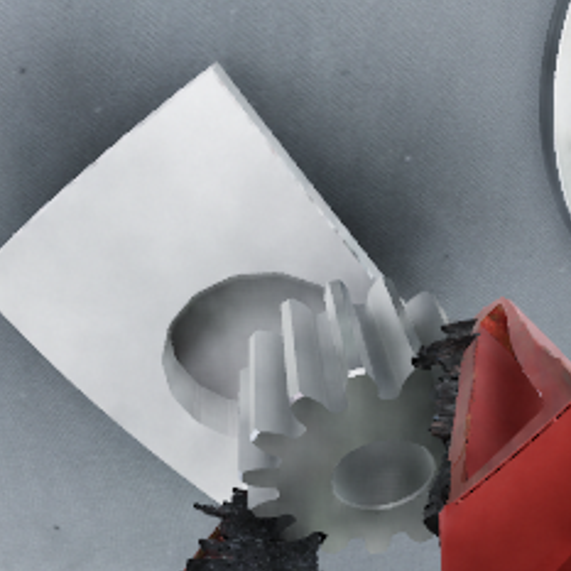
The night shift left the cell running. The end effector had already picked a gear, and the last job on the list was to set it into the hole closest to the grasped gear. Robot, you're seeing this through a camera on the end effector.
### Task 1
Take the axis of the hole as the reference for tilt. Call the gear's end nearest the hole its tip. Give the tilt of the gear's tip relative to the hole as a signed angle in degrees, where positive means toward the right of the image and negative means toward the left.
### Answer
+3.8°
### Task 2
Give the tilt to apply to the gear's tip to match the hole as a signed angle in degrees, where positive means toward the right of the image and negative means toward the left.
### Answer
-3.8°
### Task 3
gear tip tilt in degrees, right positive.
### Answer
3.8
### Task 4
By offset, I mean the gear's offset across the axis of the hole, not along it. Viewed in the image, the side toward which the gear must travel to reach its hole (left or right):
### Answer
Left
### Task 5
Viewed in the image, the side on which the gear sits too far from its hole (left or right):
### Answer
Right
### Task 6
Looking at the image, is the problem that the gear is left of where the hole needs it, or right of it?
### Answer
It's right of it.
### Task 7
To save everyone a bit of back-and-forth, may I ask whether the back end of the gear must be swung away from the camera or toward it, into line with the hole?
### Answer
Toward
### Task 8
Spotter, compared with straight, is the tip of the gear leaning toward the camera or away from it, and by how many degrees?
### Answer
Toward the camera, 2.9°
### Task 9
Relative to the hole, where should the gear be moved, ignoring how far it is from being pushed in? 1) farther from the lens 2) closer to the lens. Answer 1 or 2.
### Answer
1
